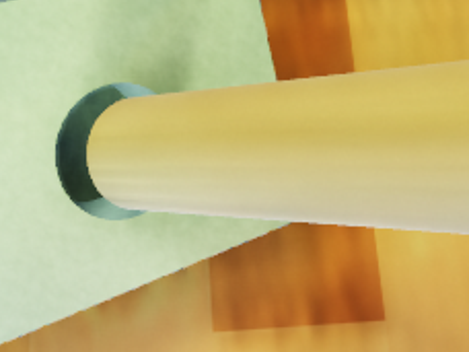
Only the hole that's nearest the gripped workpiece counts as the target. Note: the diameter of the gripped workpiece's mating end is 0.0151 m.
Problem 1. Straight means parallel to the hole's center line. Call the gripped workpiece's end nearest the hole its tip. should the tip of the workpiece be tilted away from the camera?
yes
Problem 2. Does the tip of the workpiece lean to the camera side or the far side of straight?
It leans to the camera side, by 7°.
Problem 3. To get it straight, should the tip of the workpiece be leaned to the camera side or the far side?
Lean it 7° to the far side.
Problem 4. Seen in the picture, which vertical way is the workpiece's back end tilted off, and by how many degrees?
Up, 9°
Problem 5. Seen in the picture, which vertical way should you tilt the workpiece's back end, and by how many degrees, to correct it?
Down, 9°
